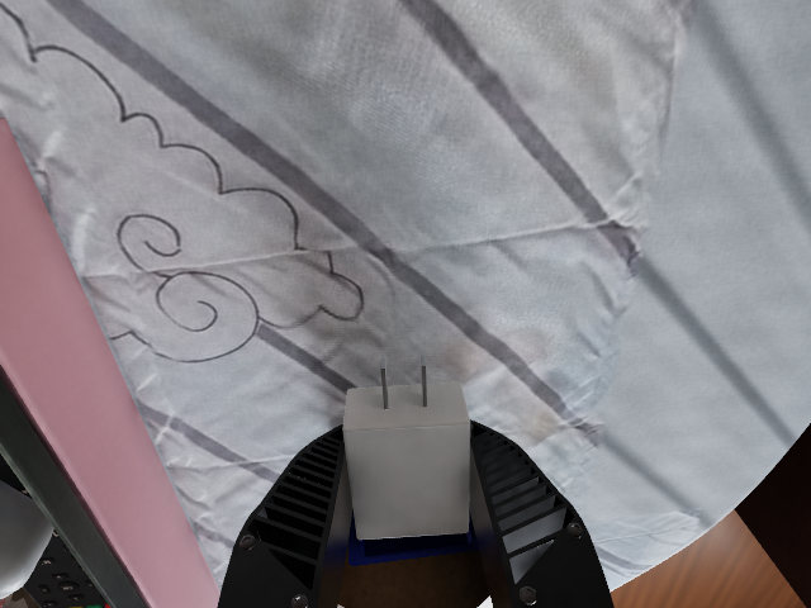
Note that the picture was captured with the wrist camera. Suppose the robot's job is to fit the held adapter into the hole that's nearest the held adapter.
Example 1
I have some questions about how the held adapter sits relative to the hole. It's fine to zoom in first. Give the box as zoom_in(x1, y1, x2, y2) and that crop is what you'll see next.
zoom_in(260, 288, 580, 608)
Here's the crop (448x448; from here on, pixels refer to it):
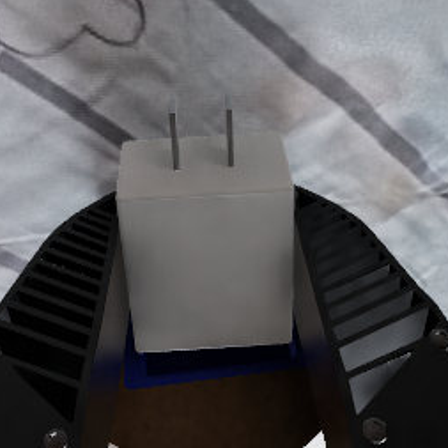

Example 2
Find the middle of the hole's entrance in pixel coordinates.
(215, 323)

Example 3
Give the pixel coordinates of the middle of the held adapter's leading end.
(212, 315)

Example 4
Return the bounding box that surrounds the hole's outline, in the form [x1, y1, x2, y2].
[138, 273, 297, 377]

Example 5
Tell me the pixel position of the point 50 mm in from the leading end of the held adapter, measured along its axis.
(202, 150)

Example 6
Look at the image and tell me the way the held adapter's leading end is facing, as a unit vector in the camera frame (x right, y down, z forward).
[0.05, 0.90, 0.44]

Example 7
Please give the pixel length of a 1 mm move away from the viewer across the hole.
4.1

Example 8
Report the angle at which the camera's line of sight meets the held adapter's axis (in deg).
41 degrees

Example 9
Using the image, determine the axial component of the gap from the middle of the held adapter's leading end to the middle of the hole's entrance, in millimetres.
5 mm

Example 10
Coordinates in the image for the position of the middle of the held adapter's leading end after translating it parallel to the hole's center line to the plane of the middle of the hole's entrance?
(213, 322)

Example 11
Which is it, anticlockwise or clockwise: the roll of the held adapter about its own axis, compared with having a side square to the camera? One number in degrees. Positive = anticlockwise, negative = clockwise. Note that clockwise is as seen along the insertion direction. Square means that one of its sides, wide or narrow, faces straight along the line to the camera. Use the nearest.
0

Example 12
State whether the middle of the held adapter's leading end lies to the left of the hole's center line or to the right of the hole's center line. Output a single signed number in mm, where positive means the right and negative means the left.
0

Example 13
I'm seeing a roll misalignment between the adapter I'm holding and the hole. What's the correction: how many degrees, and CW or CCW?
3° CCW

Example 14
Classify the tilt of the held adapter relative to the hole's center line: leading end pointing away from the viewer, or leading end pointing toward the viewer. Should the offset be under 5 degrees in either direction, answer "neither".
Toward

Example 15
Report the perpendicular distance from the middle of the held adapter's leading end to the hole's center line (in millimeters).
1 mm
